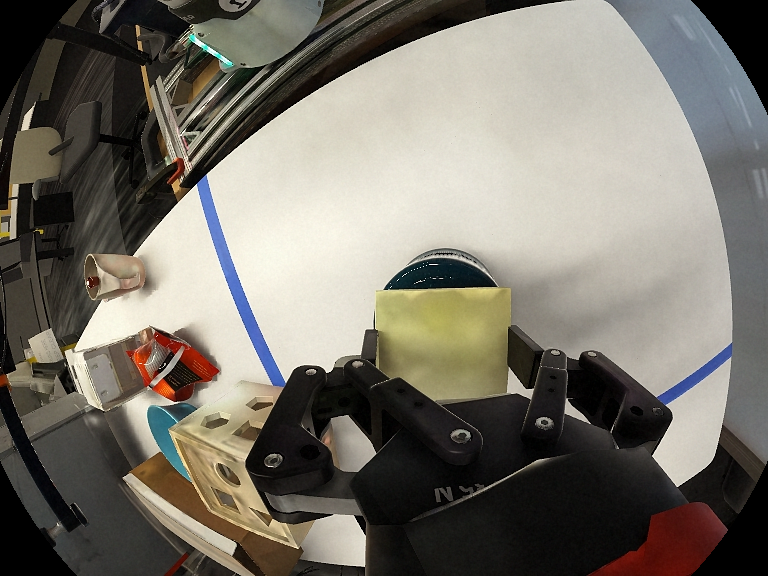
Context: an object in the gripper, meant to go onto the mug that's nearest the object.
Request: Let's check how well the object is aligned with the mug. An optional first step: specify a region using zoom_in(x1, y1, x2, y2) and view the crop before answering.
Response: zoom_in(320, 150, 600, 430)
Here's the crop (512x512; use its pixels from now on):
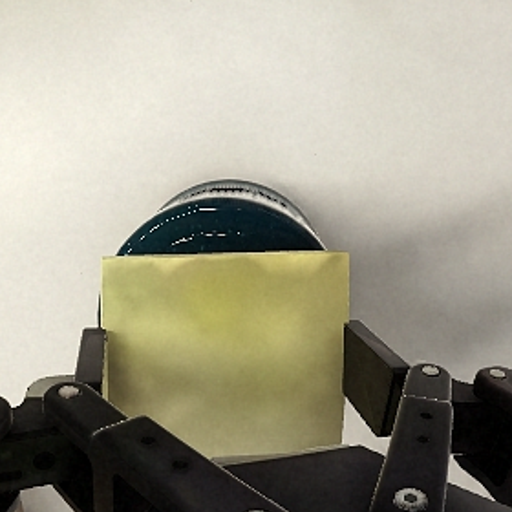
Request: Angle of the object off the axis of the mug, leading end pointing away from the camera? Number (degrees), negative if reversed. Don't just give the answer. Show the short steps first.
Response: Leading end at [221, 374]
10 mm back along its center line: [226, 381]
If it were straight, that would be at [219, 387]
The difference has a component of 6.4 px closer to the camera
At about 3.01 px/mm, that's 6.4 / 3.01 = 2.1 mm
Its rear end leans asin(2.1 / 10) = 12° that way, so its leading end points farther from the camera
Answer: 12
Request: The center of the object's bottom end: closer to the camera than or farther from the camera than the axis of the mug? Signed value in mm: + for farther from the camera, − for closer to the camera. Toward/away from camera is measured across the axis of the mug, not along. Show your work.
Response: Leading end at [221, 374], mug at [220, 329]
Gap along the axis ≈ 28.6 mm
Pushed straight on, it lands at [225, 345]
Its miss has a component of 15.0 px farther from the camera
Scale that way ≈ 2.56 px/mm
Offset = 15.0 / 2.56 = 5.9 mm
Answer: 5.9
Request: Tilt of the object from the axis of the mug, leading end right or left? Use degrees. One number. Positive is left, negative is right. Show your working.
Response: Leading end at [221, 374]
10 mm back along its center line: [226, 381]
If it were straight, that would be at [219, 387]
The difference has a component of 6.2 px right
At about 3.28 px/mm, that's 6.2 / 3.28 = 1.9 mm
Its rear end leans asin(1.9 / 10) = 11° that way, so its leading end points left
Answer: 11
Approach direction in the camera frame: [0.24, -0.16, 0.96]
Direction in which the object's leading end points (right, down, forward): [0.03, 0.02, 1.00]
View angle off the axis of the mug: 18°
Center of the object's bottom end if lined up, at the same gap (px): [215, 356]
